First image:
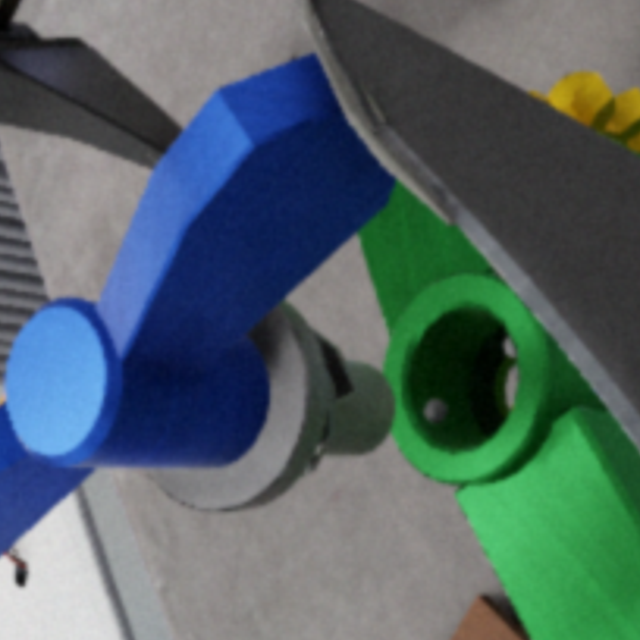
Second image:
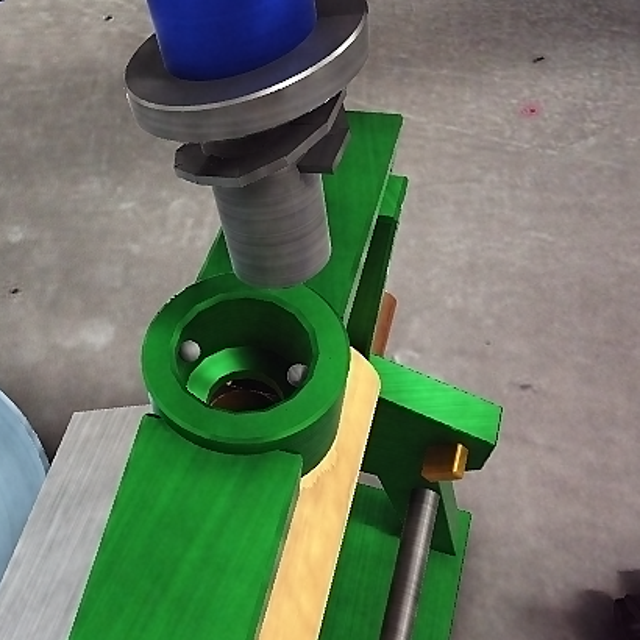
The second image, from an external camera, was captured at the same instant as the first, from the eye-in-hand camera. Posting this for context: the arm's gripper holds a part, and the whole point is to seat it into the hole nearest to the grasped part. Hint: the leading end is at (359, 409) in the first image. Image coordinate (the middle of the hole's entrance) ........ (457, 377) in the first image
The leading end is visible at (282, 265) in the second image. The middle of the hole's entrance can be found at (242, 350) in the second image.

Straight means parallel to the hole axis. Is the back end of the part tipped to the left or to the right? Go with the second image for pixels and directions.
left
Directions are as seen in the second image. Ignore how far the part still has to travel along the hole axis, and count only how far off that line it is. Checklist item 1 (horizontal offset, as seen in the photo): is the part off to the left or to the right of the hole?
Right
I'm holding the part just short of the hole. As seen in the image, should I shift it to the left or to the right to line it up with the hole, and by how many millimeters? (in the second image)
To the left, 6 mm
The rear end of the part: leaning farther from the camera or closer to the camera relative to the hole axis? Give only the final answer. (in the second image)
Farther
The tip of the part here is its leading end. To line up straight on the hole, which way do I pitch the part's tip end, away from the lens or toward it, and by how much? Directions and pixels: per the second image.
Away from the lens, 11°
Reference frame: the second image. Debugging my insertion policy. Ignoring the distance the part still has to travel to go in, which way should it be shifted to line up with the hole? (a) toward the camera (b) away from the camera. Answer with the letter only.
a
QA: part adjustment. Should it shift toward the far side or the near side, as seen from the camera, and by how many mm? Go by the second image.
Near side, 2 mm
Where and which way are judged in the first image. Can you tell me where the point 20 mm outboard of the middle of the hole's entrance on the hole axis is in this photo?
(356, 363)
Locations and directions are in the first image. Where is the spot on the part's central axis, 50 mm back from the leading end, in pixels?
(72, 382)
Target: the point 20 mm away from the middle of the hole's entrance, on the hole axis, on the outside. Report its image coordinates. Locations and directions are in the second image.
(236, 266)
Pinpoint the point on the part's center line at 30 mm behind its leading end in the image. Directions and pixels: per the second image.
(238, 42)
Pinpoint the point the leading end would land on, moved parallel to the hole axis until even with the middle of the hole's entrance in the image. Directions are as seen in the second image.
(280, 336)
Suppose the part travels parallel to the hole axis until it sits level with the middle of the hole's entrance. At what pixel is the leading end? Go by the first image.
(444, 417)
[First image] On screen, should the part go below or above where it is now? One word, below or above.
above
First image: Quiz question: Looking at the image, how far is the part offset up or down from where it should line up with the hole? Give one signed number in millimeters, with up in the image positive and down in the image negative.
-6 mm
